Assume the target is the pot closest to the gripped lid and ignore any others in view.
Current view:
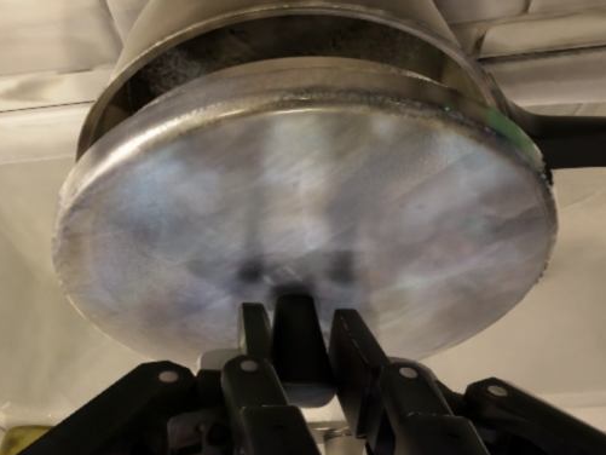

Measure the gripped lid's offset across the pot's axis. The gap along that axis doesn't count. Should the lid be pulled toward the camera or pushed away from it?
pushed
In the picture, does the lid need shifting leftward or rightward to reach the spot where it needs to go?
It needs shifting leftward.
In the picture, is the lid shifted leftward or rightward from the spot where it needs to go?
It's shifted rightward.
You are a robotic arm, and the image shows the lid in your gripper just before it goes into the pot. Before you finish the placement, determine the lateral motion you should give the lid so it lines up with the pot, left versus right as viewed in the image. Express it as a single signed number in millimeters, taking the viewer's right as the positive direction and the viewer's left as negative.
-1 mm
